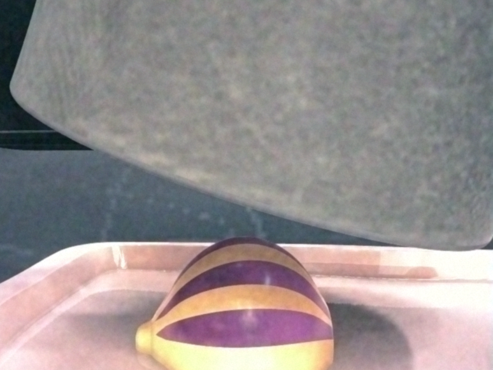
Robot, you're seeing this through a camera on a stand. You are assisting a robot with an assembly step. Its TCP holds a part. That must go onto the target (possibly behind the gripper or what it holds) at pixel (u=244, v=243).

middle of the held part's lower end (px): (246, 153)
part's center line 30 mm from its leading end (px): (286, 38)
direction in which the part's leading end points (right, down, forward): [-0.29, 0.90, 0.32]
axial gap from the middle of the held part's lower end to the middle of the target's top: 21.5 mm
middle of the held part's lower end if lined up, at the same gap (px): (244, 159)
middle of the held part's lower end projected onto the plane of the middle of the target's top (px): (246, 232)
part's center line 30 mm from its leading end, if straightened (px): (247, 33)
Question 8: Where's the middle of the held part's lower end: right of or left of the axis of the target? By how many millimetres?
right, 0.6 mm
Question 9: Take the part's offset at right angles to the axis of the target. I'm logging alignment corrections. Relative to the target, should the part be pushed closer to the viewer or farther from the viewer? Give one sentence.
It should be pushed closer to the viewer.
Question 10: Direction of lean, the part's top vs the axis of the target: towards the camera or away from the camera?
towards
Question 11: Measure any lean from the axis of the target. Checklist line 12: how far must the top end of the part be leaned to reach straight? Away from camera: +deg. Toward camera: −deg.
2°
